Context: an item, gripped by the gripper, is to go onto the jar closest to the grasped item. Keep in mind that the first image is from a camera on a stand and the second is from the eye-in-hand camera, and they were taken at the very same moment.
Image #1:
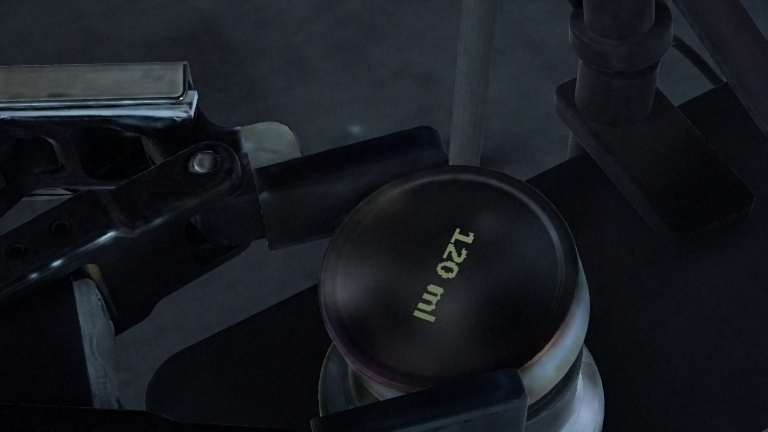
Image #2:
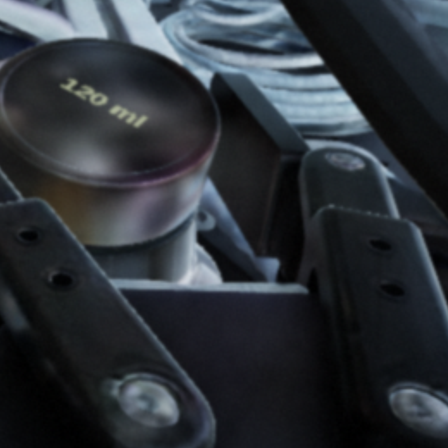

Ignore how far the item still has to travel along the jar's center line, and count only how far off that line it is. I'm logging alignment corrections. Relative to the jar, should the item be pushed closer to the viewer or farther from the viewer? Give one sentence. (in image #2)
It should be pushed farther from the viewer.
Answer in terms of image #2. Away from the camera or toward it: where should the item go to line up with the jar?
Away from it
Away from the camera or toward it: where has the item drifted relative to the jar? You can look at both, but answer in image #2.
Toward it
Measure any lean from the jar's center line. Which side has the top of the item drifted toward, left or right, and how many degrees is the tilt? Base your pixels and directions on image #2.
Right, 8°
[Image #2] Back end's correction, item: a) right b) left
b
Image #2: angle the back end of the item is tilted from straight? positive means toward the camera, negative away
+15°
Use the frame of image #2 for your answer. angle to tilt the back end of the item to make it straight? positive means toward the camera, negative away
-15°
